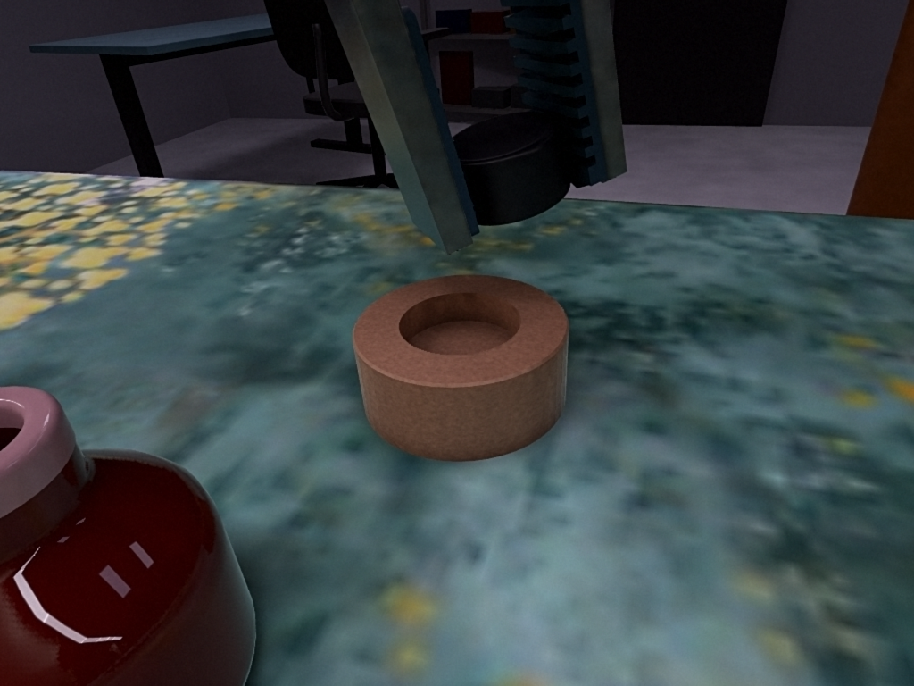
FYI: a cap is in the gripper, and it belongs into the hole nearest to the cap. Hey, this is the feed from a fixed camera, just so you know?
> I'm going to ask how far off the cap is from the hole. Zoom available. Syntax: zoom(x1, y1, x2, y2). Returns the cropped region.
zoom(320, 40, 700, 420)
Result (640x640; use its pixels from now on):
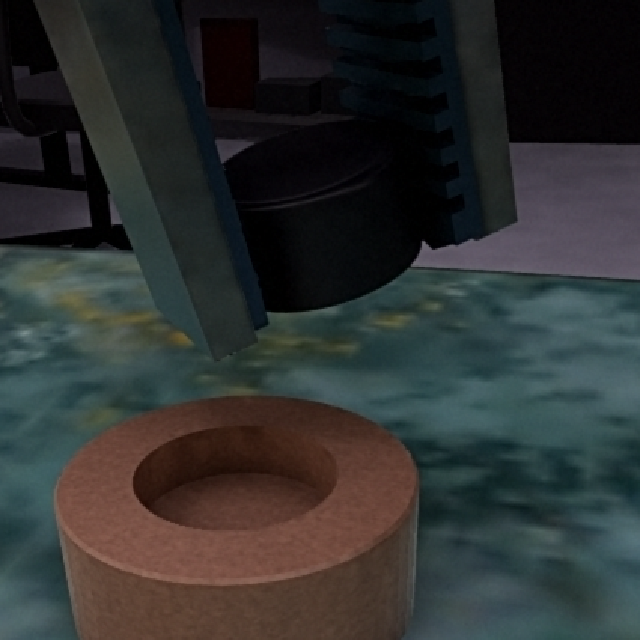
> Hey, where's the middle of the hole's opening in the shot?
(235, 473)
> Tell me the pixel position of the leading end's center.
(323, 261)
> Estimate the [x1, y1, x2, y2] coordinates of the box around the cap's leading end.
[229, 215, 423, 314]
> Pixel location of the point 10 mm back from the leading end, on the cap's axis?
(306, 190)
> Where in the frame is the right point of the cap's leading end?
(422, 237)
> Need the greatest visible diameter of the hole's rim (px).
206 px
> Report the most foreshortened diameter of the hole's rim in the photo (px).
104 px
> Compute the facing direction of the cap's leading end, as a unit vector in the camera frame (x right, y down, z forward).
[0.27, 0.75, 0.60]
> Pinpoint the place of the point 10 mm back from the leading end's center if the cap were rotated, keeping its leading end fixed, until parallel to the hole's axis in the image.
(322, 184)
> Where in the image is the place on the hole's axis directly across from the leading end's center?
(222, 284)
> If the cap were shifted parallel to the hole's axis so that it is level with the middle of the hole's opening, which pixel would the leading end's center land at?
(325, 446)
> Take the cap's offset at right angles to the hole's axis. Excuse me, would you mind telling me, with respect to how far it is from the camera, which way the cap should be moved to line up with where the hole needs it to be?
Nearer the camera
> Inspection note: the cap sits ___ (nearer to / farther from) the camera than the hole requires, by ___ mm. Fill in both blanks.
Farther from, 7 mm
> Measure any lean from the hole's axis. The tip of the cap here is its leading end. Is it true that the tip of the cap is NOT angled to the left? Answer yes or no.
yes
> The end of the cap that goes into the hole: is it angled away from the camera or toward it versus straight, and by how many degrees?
Away from the camera, 7°
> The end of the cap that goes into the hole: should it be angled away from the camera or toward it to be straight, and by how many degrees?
Toward the camera, 7°
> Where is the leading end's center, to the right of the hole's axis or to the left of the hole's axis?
right
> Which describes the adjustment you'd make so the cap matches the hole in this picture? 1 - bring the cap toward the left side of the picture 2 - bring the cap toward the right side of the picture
1
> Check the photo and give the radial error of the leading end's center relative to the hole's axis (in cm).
1.5 cm
